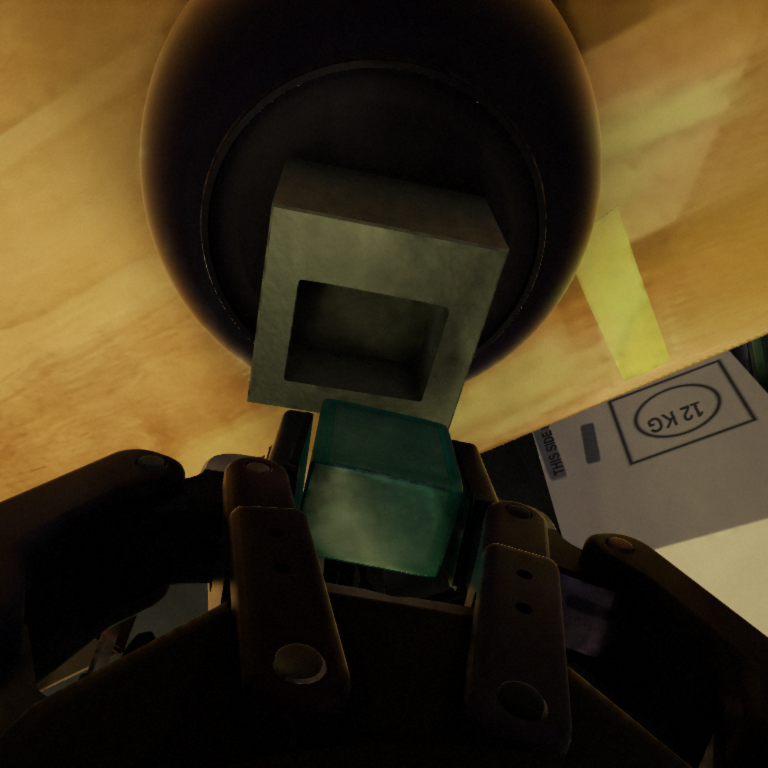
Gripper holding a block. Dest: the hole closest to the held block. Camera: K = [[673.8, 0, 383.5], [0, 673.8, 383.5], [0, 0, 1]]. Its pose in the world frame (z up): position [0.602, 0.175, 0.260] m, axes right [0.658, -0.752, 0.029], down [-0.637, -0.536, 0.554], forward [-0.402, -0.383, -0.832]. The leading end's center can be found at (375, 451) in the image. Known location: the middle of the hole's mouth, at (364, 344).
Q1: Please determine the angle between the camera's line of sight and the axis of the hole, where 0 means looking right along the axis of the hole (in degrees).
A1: 30°

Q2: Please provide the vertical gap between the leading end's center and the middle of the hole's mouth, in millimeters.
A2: 16.4 mm

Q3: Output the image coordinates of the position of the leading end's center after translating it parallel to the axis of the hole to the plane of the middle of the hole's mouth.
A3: (374, 415)

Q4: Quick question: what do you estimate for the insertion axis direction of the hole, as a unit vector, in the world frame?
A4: [0.00, 0.00, -1.00]

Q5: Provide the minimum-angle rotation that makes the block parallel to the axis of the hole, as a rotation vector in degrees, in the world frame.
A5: [9, -10, 0]

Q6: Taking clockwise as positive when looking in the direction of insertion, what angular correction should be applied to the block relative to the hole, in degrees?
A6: -2°

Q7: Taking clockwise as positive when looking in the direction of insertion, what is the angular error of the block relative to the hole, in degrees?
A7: 2°

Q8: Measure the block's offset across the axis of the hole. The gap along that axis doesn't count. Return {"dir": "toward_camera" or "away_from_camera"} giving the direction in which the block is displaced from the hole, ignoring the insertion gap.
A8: {"dir": "away_from_camera"}

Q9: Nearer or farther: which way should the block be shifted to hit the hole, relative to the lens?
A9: Nearer

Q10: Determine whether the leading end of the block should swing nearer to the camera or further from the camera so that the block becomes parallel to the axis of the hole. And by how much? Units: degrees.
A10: nearer, 14°

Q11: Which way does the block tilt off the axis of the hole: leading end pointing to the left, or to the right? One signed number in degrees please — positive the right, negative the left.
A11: 0

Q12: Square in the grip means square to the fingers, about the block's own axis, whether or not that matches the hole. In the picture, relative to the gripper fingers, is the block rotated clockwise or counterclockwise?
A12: It's rotated clockwise.

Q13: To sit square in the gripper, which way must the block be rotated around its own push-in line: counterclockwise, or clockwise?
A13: It must be rotated counterclockwise, by 2 degrees.

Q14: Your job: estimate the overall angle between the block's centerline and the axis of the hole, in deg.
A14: 14°
